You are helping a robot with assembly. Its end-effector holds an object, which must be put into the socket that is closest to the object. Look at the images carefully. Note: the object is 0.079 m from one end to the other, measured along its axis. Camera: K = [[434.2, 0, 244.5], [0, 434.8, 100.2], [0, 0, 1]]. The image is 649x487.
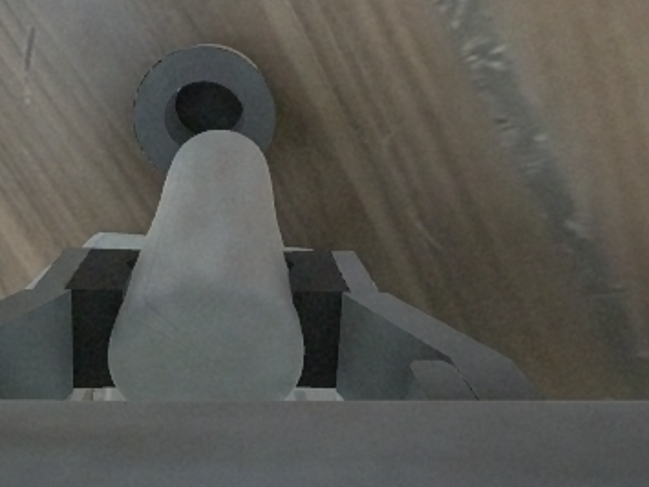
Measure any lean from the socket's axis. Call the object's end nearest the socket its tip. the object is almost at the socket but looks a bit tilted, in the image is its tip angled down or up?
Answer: its tip is angled up.
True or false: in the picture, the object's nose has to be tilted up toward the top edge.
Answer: False
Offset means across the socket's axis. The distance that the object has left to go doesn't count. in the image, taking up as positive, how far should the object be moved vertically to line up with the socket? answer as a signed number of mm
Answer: +11.3 mm
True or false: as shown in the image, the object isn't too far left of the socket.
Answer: True
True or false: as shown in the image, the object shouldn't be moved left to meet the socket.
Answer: False
